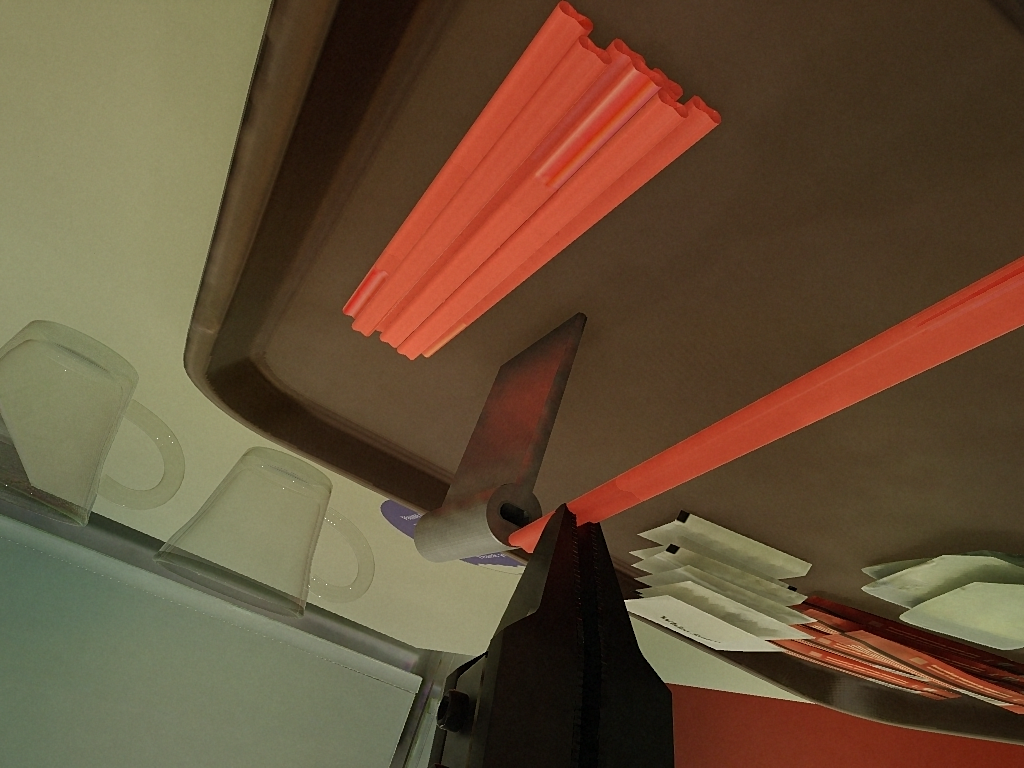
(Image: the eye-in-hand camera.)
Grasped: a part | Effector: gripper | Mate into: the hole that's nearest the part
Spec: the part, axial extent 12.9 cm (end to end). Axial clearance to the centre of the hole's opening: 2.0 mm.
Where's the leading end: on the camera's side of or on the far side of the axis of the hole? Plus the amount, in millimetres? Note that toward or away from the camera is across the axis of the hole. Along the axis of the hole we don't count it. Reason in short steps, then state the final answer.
Leading end at [521, 543], hole at [514, 515]
Gap along the axis ≈ 2.0 mm
Pushed straight in, it lands at [517, 544]
Its miss has a component of 3.9 px towards the camera
Scale that way ≈ 4.0 px/mm
Offset = 3.9 / 4.0 = 1.0 mm
Final answer: Camera's side, 1.0 mm

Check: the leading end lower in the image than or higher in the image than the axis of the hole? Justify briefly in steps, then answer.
Leading end at [521, 543], hole at [514, 515]
Gap along the axis ≈ 2.0 mm
Pushed straight in, it lands at [517, 544]
Its miss has a component of 28.9 px down in the image
Scale that way ≈ 4.63 px/mm
Offset = 28.9 / 4.63 = 6.2 mm
Final answer: Lower

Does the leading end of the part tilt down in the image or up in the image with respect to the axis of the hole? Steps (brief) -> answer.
Leading end at [521, 543]
50 mm back along its center line: [656, 475]
If it were straight, that would be at [670, 513]
The difference has a component of 40.5 px up in the image
At about 6.47 px/mm, that's 40.5 / 6.47 = 6.3 mm
Its rear end leans asin(6.3 / 50) = 7° that way, so its leading end points down in the image
Final answer: Down

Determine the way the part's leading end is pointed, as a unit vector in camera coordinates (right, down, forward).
[-0.42, 0.40, 0.82]
